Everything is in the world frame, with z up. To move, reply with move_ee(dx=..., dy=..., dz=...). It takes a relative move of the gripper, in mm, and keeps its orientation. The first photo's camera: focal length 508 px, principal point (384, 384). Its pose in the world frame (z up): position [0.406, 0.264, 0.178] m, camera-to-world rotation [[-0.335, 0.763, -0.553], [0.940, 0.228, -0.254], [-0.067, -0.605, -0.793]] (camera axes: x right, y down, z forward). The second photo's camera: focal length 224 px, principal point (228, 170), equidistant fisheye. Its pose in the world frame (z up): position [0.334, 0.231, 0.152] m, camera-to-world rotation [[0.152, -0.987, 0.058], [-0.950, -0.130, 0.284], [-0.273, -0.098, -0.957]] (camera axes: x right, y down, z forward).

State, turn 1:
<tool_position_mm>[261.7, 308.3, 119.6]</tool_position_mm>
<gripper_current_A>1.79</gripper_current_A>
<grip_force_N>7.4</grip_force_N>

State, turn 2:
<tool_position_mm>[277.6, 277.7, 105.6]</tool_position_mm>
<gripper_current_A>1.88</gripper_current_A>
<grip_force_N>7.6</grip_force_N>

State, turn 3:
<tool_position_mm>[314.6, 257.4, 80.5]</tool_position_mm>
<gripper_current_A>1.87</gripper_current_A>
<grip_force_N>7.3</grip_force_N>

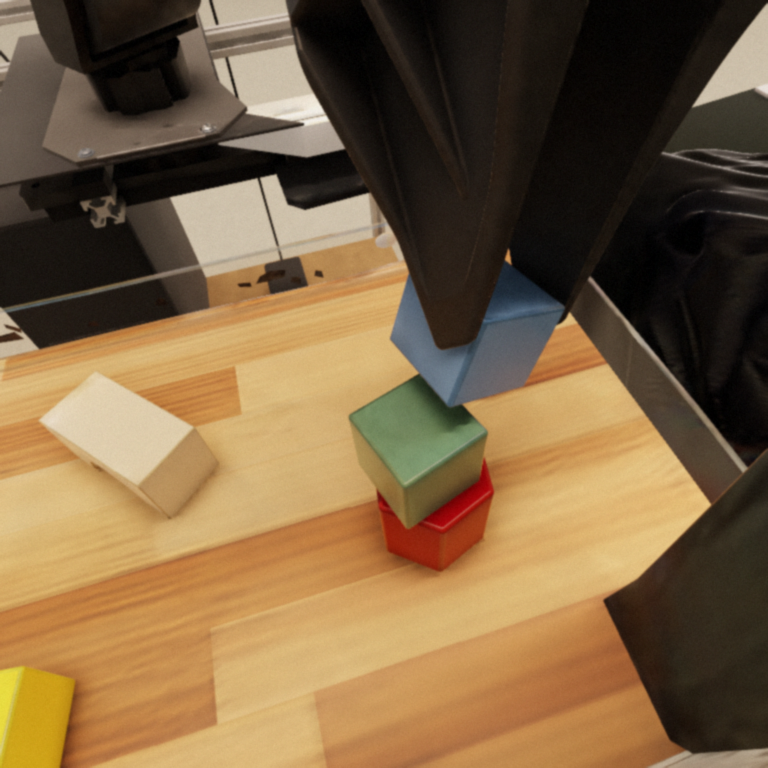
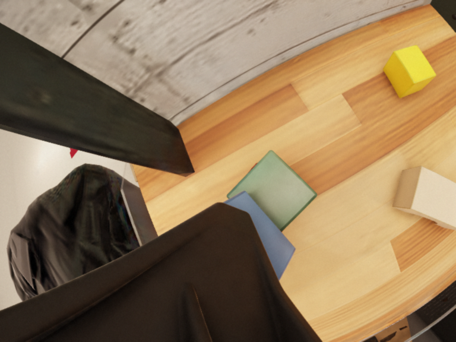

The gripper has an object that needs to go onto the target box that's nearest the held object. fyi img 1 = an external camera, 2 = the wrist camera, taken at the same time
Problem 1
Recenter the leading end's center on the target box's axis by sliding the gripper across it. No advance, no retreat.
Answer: move_ee(dx=18.5, dy=-6.1, dz=0.0)
